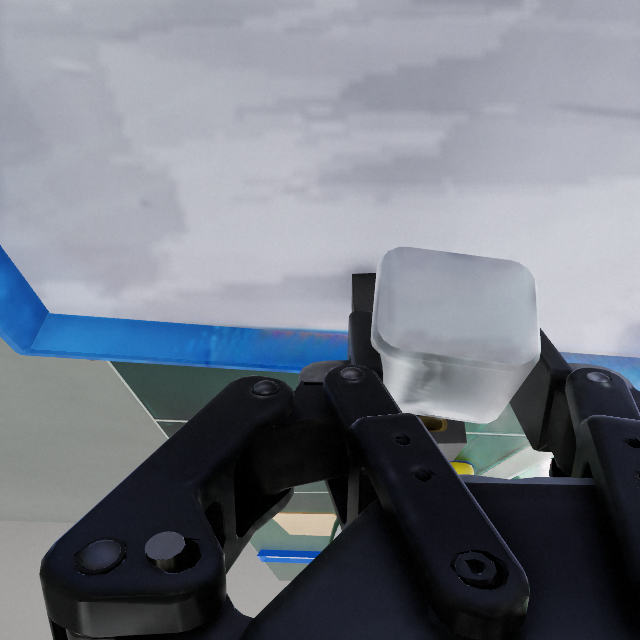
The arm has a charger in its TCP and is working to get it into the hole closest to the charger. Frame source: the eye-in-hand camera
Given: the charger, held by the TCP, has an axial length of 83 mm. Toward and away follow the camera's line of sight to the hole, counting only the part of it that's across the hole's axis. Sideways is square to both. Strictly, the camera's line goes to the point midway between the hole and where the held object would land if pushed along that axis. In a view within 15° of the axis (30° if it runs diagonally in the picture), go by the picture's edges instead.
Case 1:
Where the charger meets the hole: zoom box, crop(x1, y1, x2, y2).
crop(320, 310, 480, 470)
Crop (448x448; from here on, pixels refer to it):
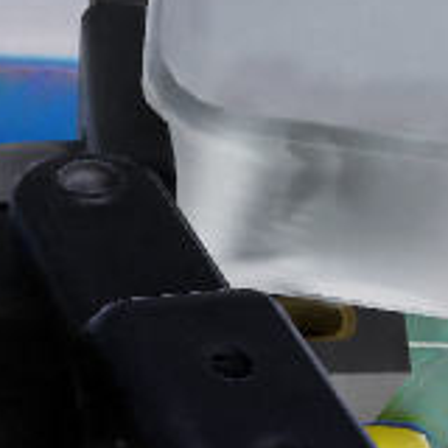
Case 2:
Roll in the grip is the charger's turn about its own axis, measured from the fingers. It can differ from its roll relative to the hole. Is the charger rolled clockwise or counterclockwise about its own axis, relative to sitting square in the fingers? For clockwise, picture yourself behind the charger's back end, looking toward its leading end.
Clockwise
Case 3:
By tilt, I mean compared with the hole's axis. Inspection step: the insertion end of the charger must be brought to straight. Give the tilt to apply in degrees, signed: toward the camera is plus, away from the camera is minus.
-3°
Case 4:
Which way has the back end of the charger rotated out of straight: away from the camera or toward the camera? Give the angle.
Away from the camera, 3°
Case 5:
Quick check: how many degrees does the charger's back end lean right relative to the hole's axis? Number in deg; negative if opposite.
1
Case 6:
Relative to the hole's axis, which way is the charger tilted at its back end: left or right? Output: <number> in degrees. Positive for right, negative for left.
1
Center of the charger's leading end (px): (259, 290)
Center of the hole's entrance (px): (253, 320)
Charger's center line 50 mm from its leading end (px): (328, 134)
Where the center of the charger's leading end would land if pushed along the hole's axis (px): (248, 320)
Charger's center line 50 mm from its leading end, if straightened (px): (309, 154)
